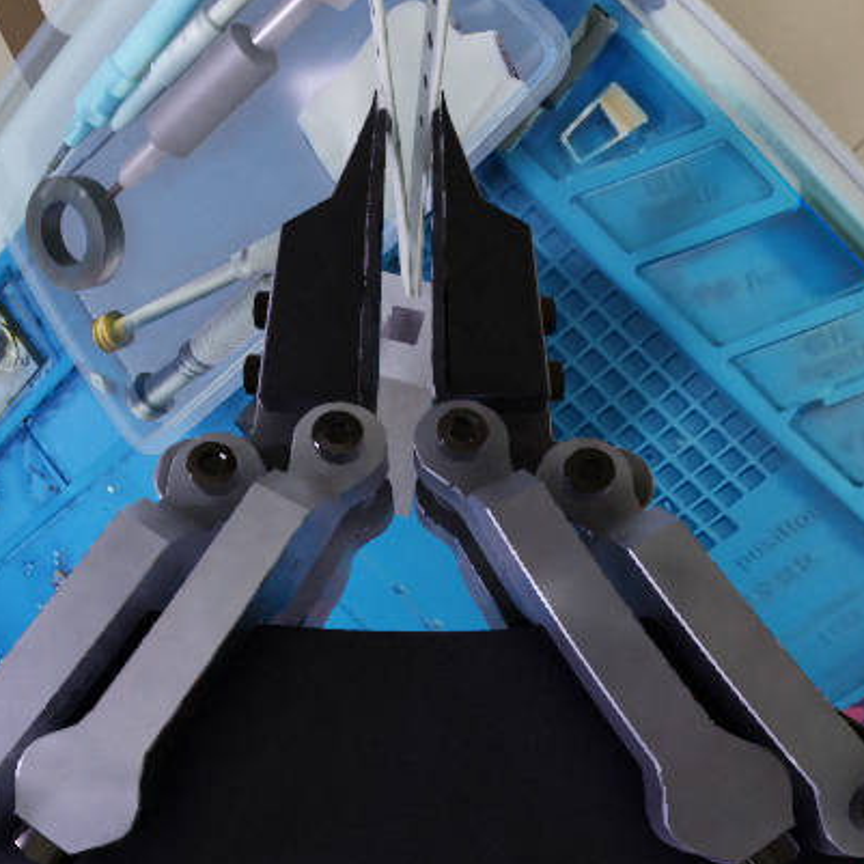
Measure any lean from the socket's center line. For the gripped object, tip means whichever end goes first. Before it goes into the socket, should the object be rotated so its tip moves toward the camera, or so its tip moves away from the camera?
It should be rotated so its tip moves toward the camera.

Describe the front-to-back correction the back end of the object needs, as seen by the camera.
Leaning away from the camera

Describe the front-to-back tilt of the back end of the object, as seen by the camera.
Leaning toward the camera

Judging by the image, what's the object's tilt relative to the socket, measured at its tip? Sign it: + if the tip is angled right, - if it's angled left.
6°

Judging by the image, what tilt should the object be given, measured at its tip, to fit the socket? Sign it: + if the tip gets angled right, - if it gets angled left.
-6°

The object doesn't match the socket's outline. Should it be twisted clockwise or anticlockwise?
clockwise

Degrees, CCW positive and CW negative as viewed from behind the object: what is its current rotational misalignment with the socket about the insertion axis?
24°

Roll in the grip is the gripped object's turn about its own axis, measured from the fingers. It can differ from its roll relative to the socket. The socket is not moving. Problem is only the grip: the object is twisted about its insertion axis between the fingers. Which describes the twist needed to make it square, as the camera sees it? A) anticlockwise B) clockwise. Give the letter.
B

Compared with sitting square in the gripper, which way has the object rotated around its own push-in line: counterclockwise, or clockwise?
It has rotated counterclockwise, by 12 degrees.

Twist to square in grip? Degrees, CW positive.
+12°
